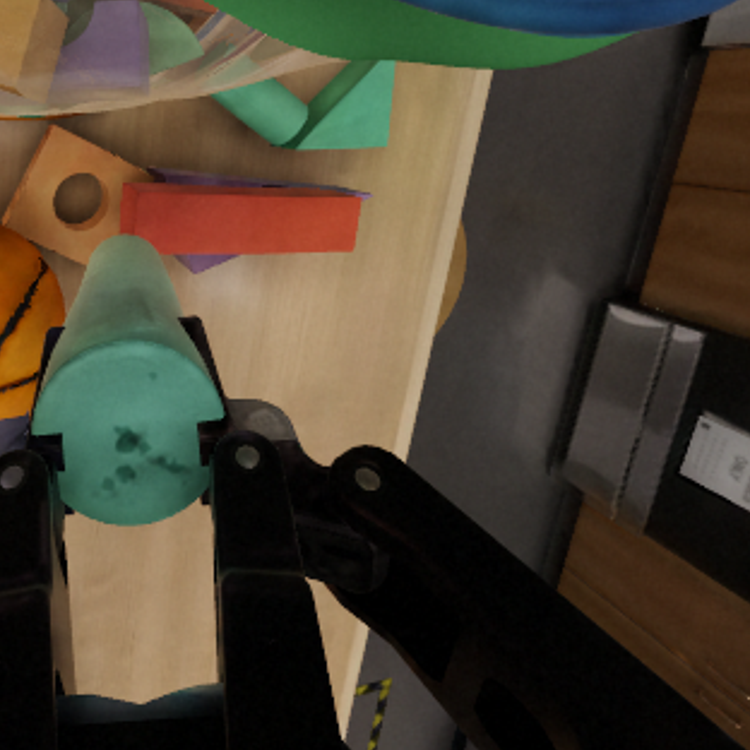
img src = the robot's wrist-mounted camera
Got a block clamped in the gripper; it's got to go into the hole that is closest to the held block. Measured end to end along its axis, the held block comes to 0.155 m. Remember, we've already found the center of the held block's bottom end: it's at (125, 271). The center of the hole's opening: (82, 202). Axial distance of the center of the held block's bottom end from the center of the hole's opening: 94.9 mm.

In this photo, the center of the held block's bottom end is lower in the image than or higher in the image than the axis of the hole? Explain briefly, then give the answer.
Leading end at (125, 271), hole at (82, 202)
Gap along the axis ≈ 94.9 mm
Pushed straight in, it lands at (88, 226)
Its miss has a component of 24.7 px toward the bottom of the picture
Scale that way ≈ 1.48 px/mm
Offset = 24.7 / 1.48 = 16.7 mm
Final answer: lower

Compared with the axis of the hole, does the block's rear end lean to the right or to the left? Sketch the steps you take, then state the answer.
Leading end at (125, 271)
50 mm back along its center line: (125, 296)
If it were straight, that would be at (158, 310)
The difference has a component of 31.6 px to the left
At about 2.43 px/mm, that's 31.6 / 2.43 = 13.0 mm
Its rear end leans asin(13.0 / 50) = 15° that way, so its leading end points to the right
Final answer: left

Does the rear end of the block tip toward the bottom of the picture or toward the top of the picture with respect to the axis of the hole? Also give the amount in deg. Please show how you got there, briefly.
Leading end at (125, 271)
50 mm back along its center line: (125, 296)
If it were straight, that would be at (158, 310)
The difference has a component of 15.5 px toward the top of the picture
At about 2.38 px/mm, that's 15.5 / 2.38 = 6.5 mm
Its rear end leans asin(6.5 / 50) = 7° that way, so its leading end points toward the bottom of the picture
Final answer: 7° up

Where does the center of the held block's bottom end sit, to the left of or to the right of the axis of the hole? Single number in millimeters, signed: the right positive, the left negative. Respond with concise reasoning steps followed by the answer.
Leading end at (125, 271), hole at (82, 202)
Gap along the axis ≈ 94.9 mm
Pushed straight in, it lands at (88, 226)
Its miss has a component of 5.4 px to the right
Scale that way ≈ 1.5 px/mm
Offset = 5.4 / 1.5 = 3.6 mm
Final answer: 3.6
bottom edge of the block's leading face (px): (125, 308)
